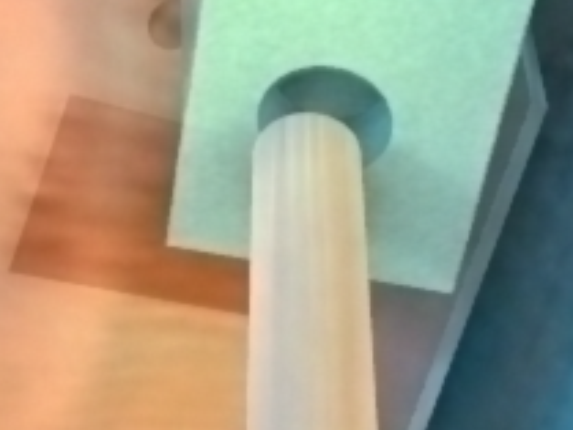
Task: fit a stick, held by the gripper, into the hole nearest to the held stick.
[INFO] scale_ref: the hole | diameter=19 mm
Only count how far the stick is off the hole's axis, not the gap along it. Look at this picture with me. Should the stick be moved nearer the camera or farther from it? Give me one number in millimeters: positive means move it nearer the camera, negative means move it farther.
+4 mm
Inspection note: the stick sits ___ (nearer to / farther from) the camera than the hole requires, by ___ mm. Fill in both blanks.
Farther from, 4 mm
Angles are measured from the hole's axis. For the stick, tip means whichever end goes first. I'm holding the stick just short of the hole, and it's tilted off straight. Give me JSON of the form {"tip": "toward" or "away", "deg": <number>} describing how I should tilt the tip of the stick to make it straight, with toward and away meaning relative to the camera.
{"tip": "away", "deg": 4}
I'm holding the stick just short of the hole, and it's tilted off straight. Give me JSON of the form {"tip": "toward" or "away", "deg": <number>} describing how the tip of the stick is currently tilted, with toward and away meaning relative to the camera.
{"tip": "toward", "deg": 4}
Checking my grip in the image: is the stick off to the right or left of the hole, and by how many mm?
Left, 2 mm
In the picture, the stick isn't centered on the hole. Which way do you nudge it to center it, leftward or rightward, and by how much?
Rightward, 2 mm
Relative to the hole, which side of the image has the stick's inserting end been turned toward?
Left
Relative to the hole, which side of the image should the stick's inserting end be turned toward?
Right
